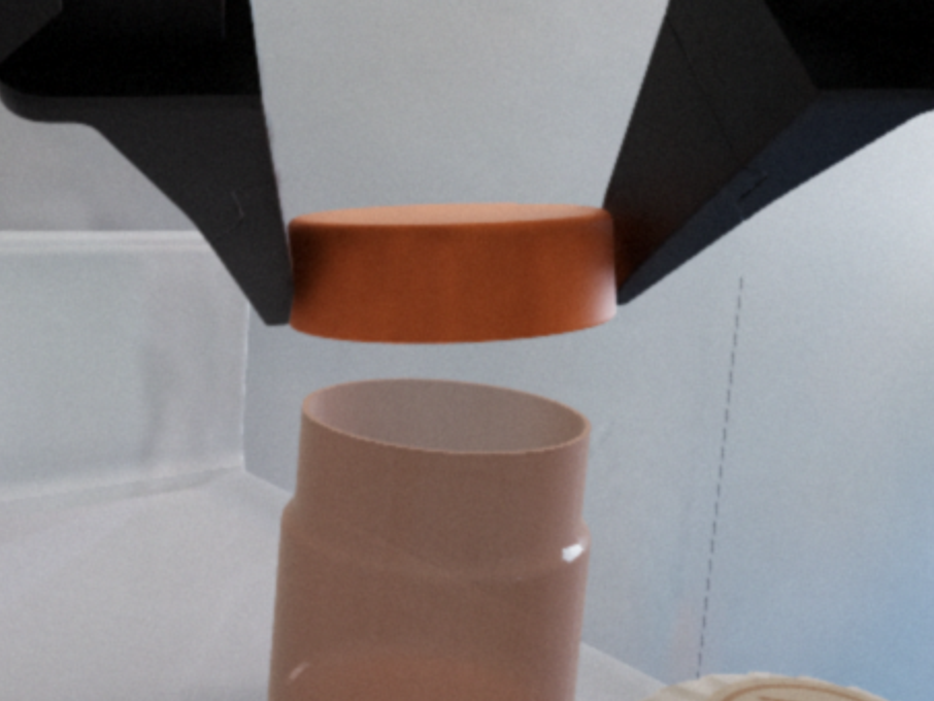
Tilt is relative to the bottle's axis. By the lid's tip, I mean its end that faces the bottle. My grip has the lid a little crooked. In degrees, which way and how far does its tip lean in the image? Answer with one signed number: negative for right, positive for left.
-7°
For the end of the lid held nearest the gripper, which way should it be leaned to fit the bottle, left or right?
right
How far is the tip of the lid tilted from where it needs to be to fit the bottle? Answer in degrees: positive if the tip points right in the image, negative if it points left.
+7°
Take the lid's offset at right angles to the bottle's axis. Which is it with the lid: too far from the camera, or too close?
Too far from the camera, 7 mm.
